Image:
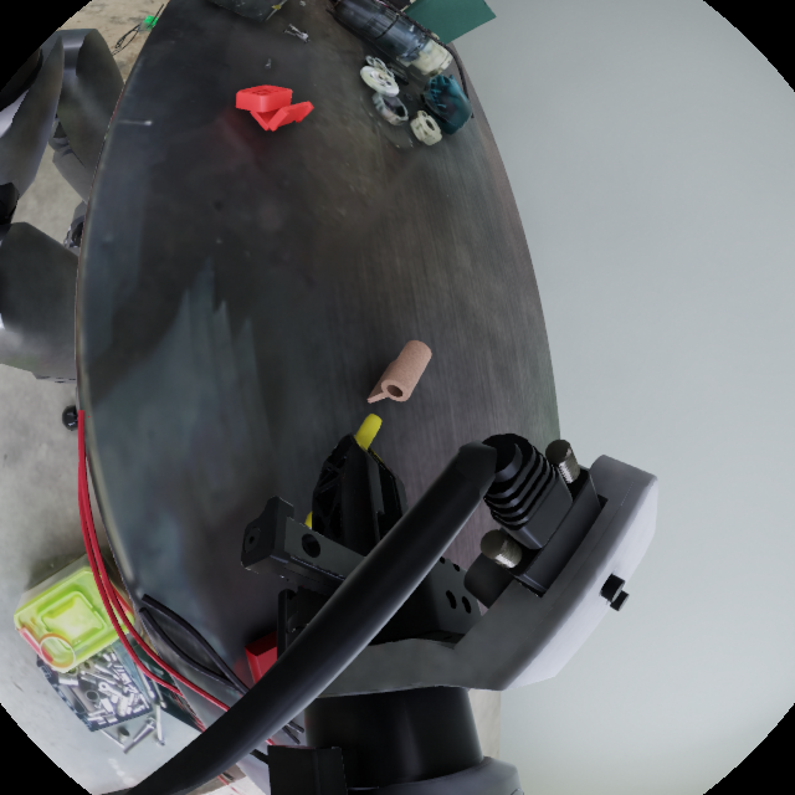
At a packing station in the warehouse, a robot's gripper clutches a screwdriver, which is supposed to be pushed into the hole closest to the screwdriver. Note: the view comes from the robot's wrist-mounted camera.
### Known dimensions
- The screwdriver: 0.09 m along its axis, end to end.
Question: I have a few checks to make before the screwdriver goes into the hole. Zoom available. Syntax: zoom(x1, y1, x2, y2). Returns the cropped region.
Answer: zoom(310, 330, 440, 460)
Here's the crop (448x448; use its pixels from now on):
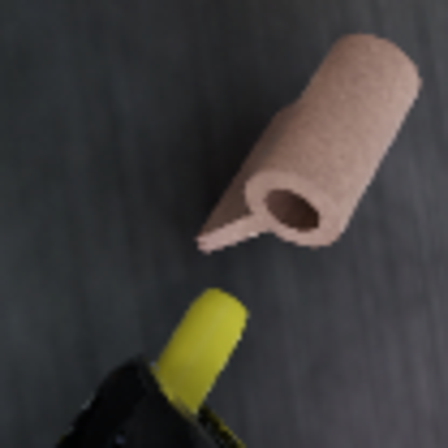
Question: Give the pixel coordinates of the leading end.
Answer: (226, 302)
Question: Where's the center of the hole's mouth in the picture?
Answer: (292, 210)
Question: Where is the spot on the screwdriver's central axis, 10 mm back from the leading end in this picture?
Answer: (192, 360)
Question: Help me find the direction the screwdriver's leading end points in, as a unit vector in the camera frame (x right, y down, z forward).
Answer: [0.47, -0.80, 0.38]
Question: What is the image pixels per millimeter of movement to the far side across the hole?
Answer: 3.6
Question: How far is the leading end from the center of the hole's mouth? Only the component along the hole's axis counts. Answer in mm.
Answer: 21 mm
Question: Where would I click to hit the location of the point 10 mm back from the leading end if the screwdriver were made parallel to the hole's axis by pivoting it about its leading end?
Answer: (194, 356)
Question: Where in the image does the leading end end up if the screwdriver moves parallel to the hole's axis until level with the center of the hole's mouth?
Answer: (289, 197)
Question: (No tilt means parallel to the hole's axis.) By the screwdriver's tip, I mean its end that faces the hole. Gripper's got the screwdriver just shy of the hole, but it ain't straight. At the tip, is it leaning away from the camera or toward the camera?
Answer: Toward
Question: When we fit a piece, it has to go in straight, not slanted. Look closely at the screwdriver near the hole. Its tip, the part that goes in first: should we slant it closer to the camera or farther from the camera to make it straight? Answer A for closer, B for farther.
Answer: B
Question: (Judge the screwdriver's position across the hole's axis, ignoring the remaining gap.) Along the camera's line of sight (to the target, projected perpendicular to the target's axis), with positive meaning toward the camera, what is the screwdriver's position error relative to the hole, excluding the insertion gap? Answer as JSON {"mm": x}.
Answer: {"mm": 3}
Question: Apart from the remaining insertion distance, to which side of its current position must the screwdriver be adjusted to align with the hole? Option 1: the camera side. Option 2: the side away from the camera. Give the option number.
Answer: 2
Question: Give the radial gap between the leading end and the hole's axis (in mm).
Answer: 3
